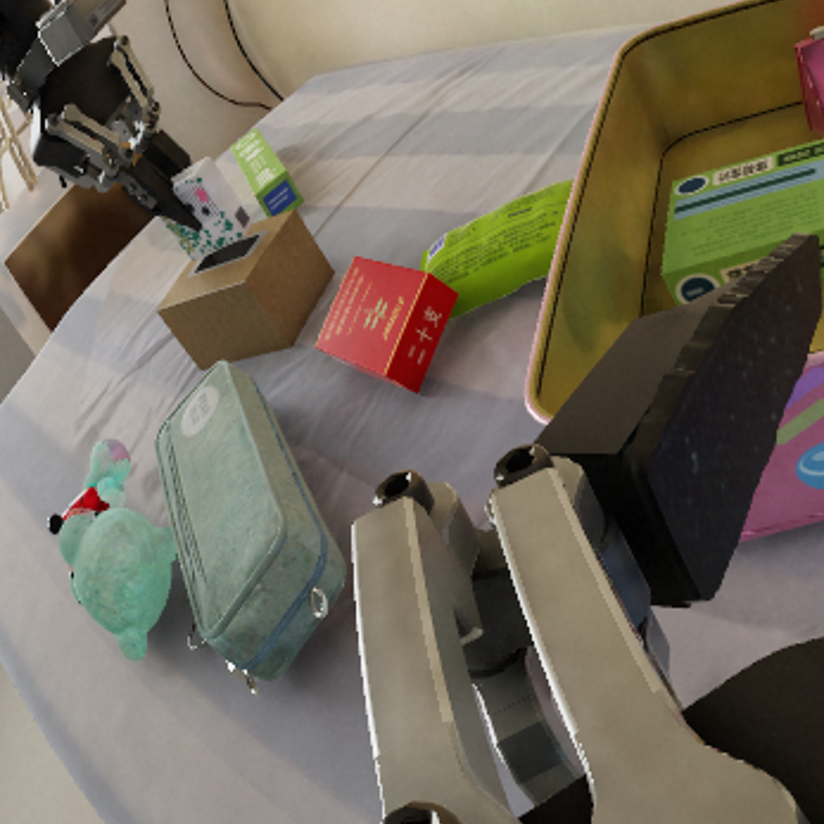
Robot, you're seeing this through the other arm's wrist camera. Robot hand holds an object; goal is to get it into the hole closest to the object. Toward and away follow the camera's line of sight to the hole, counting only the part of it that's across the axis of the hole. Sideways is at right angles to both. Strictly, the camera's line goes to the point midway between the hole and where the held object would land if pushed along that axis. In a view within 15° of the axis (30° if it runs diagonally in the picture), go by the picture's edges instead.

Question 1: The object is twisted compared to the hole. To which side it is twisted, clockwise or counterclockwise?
Counterclockwise

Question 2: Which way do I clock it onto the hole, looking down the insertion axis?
Clockwise

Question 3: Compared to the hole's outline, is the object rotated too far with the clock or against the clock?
against

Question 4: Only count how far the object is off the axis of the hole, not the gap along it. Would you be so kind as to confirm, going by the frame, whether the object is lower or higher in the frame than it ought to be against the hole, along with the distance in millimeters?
Higher, 3 mm

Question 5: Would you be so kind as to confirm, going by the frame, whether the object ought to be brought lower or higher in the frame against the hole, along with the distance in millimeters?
Lower, 3 mm

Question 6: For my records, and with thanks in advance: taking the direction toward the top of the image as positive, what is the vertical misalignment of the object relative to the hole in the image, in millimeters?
+3 mm

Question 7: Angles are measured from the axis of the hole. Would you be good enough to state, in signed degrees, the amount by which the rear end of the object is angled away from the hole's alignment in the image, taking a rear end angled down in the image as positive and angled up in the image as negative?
+4.8°

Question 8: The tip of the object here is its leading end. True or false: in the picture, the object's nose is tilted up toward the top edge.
True
